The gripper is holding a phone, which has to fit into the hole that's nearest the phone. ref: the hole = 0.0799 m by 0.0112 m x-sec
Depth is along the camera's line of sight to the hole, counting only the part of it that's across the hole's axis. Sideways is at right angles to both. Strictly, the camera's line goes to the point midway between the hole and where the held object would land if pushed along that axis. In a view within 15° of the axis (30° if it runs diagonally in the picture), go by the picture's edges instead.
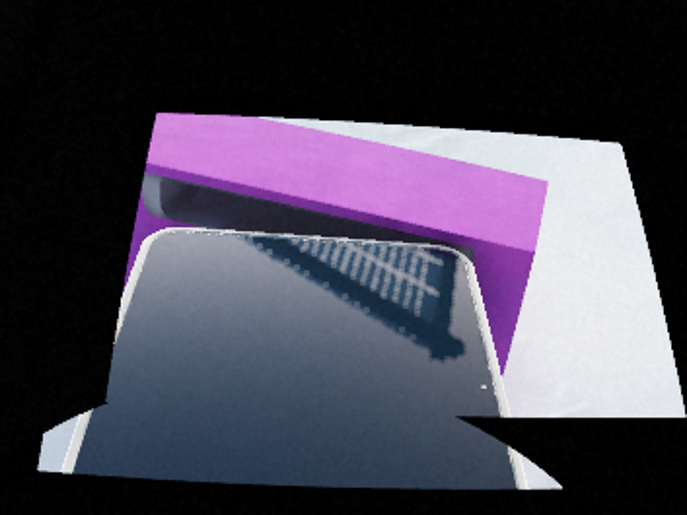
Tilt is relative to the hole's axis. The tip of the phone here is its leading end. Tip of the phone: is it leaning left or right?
Left.
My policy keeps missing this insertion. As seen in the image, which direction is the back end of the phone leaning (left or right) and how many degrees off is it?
Right, 16 degrees
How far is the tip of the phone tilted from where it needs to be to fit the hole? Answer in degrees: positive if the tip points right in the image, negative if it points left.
-16°
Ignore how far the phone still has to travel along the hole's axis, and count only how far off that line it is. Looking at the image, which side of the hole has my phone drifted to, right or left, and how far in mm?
Right, 5.1 mm
